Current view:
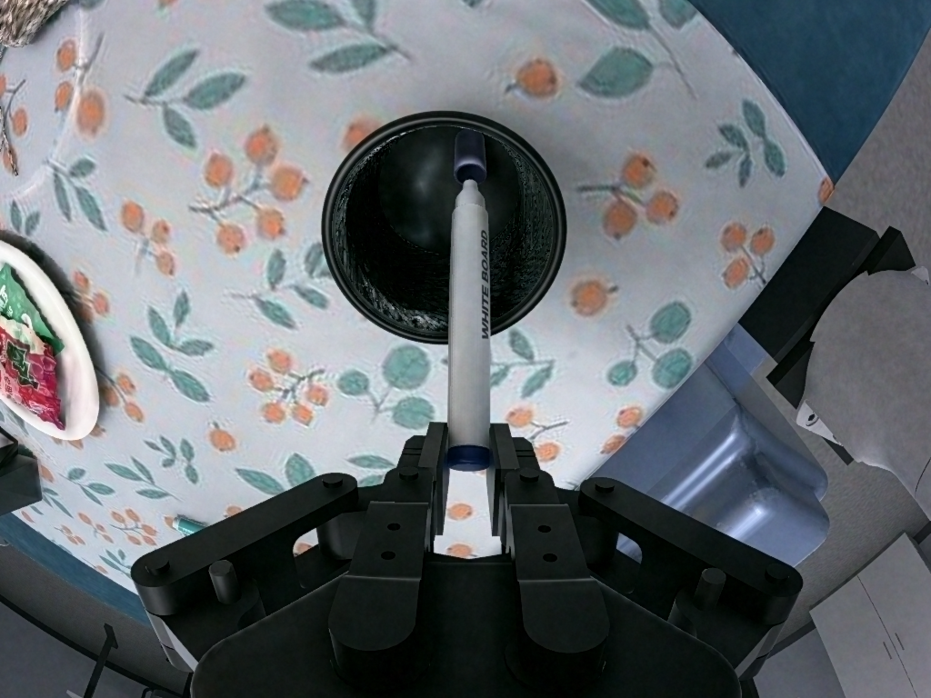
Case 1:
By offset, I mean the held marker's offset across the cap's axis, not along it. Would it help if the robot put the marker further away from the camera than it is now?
Yes
